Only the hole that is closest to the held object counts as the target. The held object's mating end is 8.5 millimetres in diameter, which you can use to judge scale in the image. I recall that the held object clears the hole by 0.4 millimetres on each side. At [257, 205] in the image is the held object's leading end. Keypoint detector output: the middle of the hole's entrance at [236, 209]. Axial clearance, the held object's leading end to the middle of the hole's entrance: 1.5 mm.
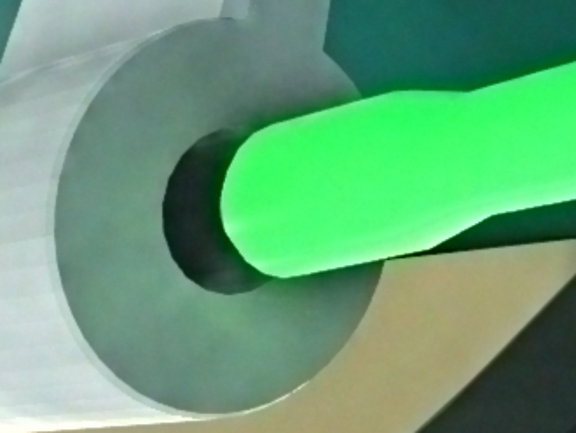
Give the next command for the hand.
Tilt the held object's tail end 4.1° towards the camera, pivoting on its leading end. Then guide it straight in.
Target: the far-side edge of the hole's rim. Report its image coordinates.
[305, 196]
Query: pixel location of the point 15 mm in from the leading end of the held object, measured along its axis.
[433, 164]
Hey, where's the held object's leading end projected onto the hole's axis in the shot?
[250, 206]
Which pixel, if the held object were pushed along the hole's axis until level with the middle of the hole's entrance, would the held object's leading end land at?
[243, 208]
